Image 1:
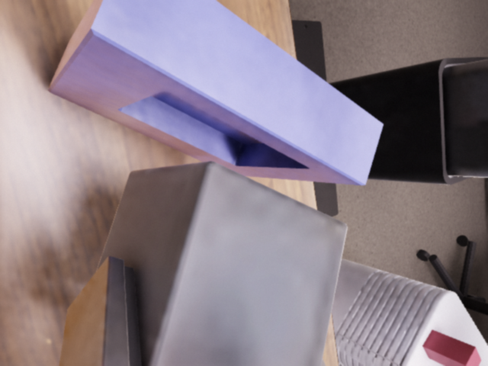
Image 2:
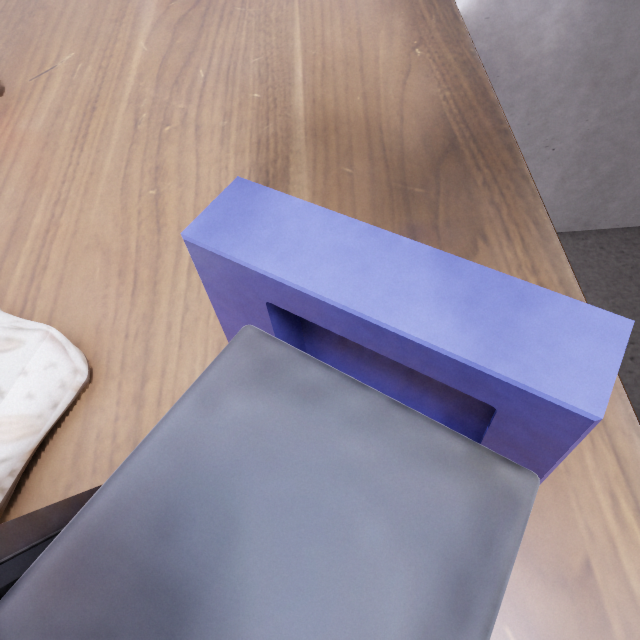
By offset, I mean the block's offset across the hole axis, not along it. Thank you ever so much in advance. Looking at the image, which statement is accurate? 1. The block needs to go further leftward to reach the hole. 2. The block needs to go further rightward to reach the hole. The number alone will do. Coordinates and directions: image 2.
1
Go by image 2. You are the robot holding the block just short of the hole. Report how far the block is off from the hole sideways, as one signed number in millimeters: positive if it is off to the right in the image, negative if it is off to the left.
+4.6 mm
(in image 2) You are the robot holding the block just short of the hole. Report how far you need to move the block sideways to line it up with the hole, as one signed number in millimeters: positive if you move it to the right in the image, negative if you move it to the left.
-4.6 mm
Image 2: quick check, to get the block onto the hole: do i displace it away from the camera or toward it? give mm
away from the camera, 18.3 mm
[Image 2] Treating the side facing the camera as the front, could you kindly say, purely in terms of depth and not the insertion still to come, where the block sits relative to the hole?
In front of it
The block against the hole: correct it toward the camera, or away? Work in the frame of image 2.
away
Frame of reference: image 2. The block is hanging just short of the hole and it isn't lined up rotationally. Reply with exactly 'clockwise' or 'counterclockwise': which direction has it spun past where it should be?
clockwise
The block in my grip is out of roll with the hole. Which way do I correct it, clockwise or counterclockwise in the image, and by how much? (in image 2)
Counterclockwise, by 4°.
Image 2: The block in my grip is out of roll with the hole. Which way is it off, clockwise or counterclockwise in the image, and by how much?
Clockwise, by 4°.
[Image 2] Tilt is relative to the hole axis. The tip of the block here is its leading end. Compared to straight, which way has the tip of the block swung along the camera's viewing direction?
Away from the camera
